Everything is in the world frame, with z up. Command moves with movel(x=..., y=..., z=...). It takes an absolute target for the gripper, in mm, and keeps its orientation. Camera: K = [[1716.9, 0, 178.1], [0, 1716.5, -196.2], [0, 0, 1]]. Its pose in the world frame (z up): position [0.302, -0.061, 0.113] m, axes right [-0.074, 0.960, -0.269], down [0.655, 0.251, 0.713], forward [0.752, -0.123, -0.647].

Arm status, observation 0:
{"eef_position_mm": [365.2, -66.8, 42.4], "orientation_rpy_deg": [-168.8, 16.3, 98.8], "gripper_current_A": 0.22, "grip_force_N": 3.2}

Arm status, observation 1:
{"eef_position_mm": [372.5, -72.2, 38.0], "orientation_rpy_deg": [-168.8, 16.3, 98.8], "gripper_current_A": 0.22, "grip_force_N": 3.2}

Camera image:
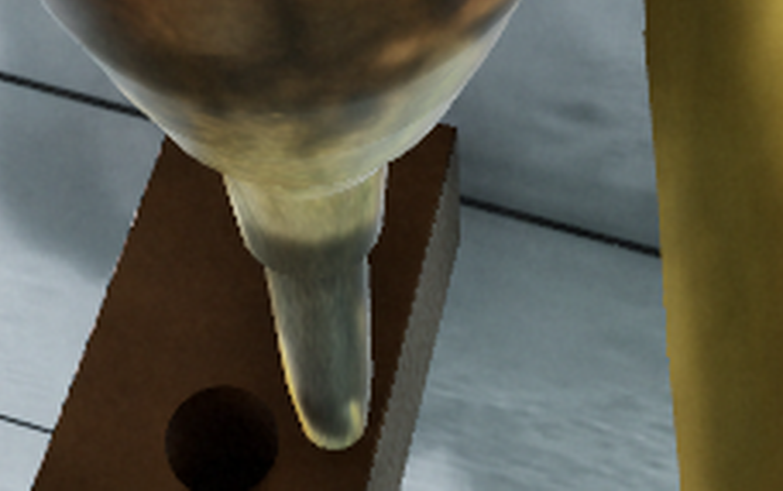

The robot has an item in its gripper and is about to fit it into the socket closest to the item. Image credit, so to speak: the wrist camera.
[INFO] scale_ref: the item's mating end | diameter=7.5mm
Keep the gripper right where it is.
movel(x=372.5, y=-72.2, z=38.0)

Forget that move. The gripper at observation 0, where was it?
[365.2, -66.8, 42.4]
